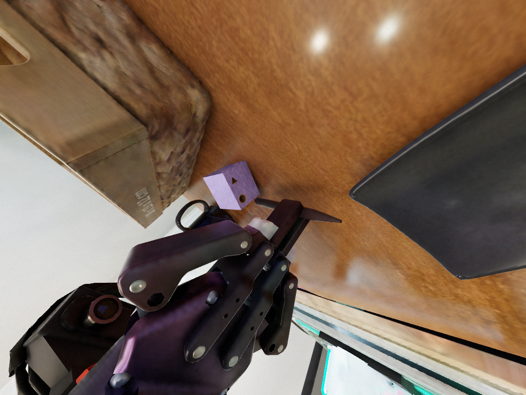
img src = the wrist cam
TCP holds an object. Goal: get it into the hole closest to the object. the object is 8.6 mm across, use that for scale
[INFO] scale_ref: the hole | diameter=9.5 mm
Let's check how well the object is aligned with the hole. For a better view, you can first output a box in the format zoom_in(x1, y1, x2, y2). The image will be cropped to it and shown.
zoom_in(210, 150, 310, 250)
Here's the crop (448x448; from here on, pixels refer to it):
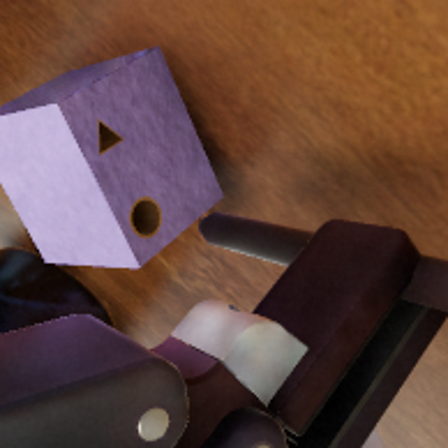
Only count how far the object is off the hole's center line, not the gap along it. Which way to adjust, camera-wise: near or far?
Near.
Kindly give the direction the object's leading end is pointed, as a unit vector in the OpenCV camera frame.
[-0.55, -0.11, 0.83]
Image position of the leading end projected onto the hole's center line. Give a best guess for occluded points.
(188,216)
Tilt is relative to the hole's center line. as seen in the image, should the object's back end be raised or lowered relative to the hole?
it should be raised.
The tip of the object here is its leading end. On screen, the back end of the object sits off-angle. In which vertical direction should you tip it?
Up
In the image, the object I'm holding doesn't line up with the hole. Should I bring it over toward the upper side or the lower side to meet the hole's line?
upper
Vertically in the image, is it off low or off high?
Low
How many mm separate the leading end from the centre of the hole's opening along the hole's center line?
17 mm
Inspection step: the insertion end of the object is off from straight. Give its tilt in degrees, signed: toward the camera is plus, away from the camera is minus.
-13°
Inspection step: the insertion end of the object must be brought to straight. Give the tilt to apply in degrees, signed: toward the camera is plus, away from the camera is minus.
13°
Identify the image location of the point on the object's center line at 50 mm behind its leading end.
(336,258)
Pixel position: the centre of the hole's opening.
(146,217)
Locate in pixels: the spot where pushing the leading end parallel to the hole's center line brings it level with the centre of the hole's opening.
(164,226)
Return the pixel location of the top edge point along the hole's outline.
(145,199)
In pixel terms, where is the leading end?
(207,226)
